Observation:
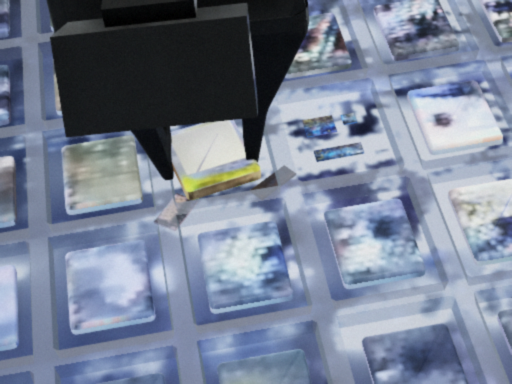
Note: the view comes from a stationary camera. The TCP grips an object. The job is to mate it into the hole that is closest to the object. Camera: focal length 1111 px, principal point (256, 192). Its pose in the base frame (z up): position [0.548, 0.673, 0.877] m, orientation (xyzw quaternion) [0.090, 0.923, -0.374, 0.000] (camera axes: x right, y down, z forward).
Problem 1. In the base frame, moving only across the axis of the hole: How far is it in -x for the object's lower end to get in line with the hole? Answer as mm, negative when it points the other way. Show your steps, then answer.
Move right ≈ 3.0 mm, along [-1.00, 0.05, 0.00]
Move away from the camera ≈ 8.4 mm, along [-0.05, -1.00, 0.00]
x: 3.0 × -1.0 + 8.4 × -0.05 = -3.4 mm
So: 3.4
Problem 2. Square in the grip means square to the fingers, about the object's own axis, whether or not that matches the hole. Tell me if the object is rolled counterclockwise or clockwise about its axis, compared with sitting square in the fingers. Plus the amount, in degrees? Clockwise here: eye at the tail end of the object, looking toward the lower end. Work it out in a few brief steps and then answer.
Across its lower end, its midline runs from (174, 173) to (246, 151)
Square in the fingers, that would run from (172, 166) to (249, 158)
So it's rolled about 17° counterclockwise
So: Counterclockwise, 17 degrees
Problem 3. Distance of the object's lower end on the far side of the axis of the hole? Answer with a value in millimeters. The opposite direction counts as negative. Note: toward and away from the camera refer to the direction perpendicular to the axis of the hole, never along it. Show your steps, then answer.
Lower end at (211, 162), hole at (217, 147)
Gap along the axis ≈ 1.5 mm
Pushed straight in, it lands at (211, 165)
Its miss has a component of 16.9 px towards the camera
Scale that way ≈ 2.01 px/mm
Offset = 16.9 / 2.01 = 8.4 mm
So: -8.4
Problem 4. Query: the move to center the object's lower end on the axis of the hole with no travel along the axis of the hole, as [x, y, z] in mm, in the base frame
[-3.4, -8.2, 0.0]
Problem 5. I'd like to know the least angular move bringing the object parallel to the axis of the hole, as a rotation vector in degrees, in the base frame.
[-3, -1, 0]
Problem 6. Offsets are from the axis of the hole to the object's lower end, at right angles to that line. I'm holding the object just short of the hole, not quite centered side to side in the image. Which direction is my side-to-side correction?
Rightward.
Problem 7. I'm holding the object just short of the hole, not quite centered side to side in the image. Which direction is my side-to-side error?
Leftward.
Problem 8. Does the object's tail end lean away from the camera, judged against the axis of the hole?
Yes
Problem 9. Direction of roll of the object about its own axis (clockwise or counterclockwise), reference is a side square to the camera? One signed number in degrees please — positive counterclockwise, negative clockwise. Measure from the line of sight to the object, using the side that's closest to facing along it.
12
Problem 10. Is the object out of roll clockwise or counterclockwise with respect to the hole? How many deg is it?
Counterclockwise, 11 degrees
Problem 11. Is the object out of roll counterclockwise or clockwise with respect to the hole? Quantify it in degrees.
Counterclockwise, 11 degrees
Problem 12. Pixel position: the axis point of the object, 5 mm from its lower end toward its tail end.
(209, 151)
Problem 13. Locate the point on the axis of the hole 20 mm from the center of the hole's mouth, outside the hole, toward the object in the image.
(212, 104)
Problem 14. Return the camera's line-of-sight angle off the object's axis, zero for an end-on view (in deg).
49 degrees
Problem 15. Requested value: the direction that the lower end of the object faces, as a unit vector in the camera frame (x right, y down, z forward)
[0.09, 0.73, 0.68]
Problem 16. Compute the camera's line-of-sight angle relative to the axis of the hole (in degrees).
46 degrees
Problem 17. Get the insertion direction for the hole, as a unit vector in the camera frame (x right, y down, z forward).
[0.07, 0.69, 0.72]
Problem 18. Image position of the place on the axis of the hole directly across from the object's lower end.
(217, 144)
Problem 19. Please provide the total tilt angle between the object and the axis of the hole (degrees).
4 degrees
